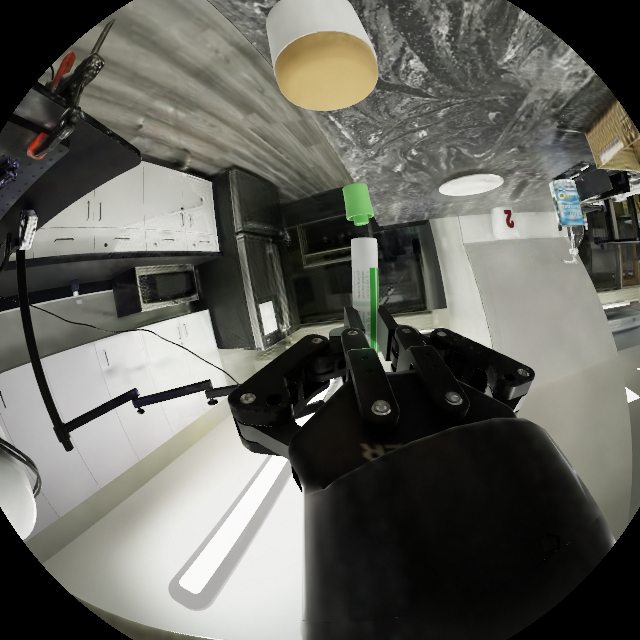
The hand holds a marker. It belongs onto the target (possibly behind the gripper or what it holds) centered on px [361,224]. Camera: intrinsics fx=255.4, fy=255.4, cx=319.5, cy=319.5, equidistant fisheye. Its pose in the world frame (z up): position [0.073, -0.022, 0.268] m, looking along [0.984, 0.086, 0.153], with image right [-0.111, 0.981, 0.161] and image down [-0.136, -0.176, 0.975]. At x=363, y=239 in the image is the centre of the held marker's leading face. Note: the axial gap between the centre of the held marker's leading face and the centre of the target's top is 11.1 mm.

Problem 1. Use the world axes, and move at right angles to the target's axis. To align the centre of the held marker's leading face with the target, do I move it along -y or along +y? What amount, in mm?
1.8 mm +y
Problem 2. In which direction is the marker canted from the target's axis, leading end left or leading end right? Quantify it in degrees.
7.1 degrees right
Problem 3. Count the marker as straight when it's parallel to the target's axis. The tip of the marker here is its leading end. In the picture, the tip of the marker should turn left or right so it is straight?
left
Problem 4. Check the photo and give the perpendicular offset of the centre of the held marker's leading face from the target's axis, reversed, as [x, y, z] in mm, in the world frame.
[4.4, 1.8, 0.0]
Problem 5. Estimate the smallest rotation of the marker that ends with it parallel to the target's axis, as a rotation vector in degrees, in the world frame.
[-7, -1, 0]
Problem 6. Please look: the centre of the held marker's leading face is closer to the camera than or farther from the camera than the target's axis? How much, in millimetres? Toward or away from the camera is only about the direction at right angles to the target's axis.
Can't tell exactly from this view: probably between 14.0 mm closer and 1.0 mm farther. I'd look again from closer, or from another side.
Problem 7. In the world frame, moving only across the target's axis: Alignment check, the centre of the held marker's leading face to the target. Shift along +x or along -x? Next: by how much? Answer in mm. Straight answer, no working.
4.4 mm +x
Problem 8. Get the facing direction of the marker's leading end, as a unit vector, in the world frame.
[-0.03, 0.12, -0.99]
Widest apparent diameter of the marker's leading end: 26 px
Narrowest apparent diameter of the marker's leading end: 4 px
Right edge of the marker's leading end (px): x=376, y=238
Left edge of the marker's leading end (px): x=350, y=239
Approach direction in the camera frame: [-0.16, -0.97, -0.15]
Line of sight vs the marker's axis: 81.8 degrees
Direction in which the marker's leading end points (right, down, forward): [-0.04, -0.99, -0.17]
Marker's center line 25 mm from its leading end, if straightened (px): x=370, y=276
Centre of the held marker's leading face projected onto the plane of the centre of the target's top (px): x=361, y=222
